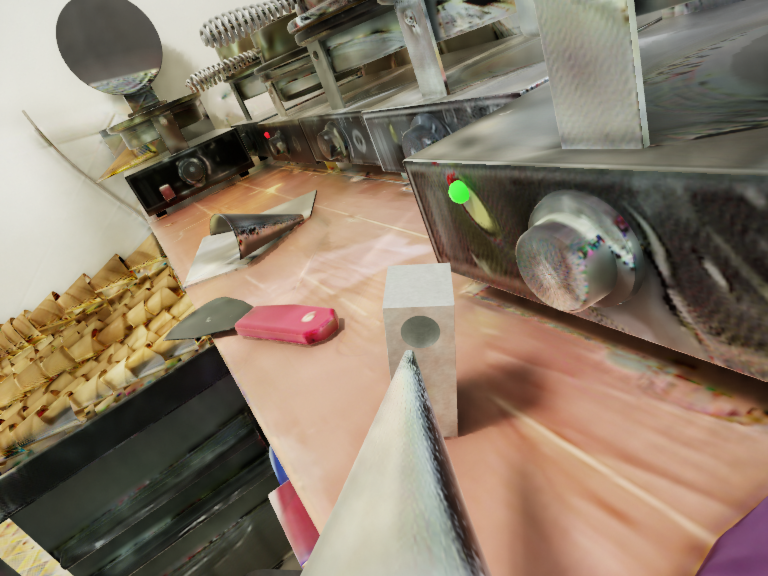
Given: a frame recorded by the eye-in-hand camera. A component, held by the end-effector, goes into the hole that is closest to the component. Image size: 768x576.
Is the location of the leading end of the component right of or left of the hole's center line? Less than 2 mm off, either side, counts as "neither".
Left

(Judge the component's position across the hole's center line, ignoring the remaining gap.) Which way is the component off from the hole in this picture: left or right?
left

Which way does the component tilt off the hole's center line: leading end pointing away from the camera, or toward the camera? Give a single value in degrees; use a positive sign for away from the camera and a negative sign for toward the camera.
1

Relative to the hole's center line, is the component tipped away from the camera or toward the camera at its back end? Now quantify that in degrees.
1 degree toward

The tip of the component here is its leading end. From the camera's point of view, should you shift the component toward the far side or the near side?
The far side

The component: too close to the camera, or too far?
Too close

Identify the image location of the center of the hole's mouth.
x=420, y=332

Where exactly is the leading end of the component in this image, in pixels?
x=409, y=351

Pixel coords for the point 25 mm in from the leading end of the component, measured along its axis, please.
x=407, y=396

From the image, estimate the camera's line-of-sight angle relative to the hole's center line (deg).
35

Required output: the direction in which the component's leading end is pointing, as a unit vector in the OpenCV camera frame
[0.07, -0.48, 0.88]

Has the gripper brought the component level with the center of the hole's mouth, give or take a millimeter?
No

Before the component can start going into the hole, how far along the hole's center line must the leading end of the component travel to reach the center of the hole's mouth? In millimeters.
19.0 mm

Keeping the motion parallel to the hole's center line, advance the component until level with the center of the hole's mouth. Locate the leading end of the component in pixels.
x=410, y=322

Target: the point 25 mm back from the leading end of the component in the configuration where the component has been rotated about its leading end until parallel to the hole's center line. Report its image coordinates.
x=407, y=397

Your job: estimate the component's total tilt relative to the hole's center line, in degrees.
1
